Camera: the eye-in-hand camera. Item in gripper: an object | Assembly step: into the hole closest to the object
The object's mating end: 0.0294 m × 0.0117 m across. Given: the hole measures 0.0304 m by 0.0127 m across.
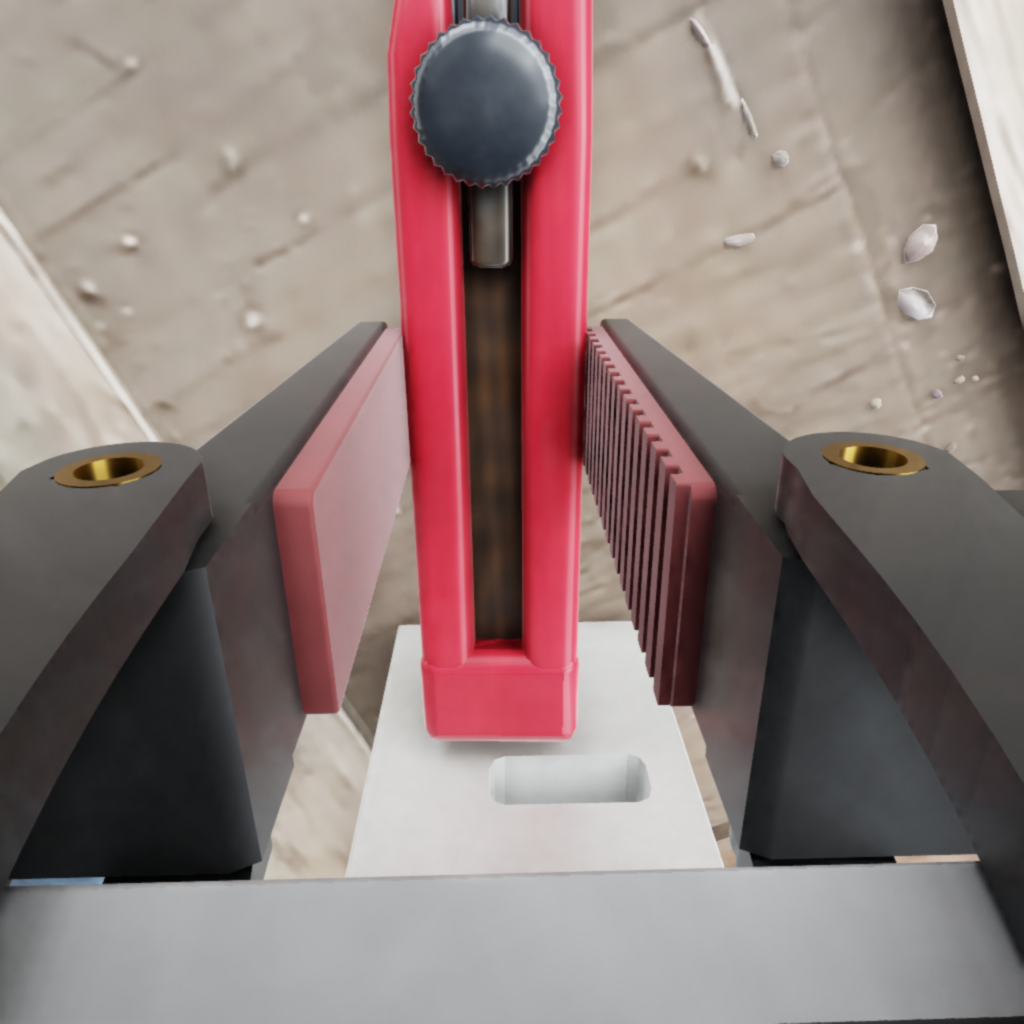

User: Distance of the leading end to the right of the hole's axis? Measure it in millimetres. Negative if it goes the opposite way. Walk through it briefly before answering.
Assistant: Leading end at (501, 728), hole at (569, 778)
Gap along the axis ≈ 5.6 mm
Pushed straight in, it lands at (501, 750)
Its miss has a component of 67.4 px left
Scale that way ≈ 5.12 px/mm
Offset = 67.4 / 5.12 = 13.2 mm
=> -13.2
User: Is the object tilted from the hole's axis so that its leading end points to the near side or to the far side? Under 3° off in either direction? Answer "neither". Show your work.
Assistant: If it were straight, the object would be seen about 50° from end-on
It's seen about 51° from end-on
Its rear end leans 51 - 50 = 1° to the far side, so its leading end points to the near side
=> neither
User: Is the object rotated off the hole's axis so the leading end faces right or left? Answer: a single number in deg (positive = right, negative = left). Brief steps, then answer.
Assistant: Leading end at (501, 728)
50 mm back along its center line: (496, 492)
If it were straight, that would be at (497, 494)
The difference has a component of 1.0 px left
At about 5.85 px/mm, that's 1.0 / 5.85 = 0.2 mm
Its rear end leans asin(0.2 / 50) = 0° that way
=> 0
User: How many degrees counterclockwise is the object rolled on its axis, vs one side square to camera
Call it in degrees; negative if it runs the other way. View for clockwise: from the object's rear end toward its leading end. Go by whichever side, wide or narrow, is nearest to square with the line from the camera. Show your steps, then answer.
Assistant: Across its leading end, its midline runs from (429, 727) to (573, 728)
Square to the camera, that would run from (429, 729) to (573, 726)
So it's rolled about 3° clockwise
=> -3
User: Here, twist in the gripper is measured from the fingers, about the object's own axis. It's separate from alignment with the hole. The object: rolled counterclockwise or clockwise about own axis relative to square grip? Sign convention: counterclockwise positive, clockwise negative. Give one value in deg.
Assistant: -3
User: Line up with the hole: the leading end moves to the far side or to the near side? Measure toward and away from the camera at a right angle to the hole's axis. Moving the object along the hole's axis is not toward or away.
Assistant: Near side
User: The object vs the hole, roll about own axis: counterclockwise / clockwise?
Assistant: Clockwise
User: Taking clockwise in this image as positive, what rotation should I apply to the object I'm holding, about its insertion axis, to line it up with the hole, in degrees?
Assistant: -2°
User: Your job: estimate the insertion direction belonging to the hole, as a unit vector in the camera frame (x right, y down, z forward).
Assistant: [0.01, 0.91, 0.41]
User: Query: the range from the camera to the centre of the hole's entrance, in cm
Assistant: 15.5 cm
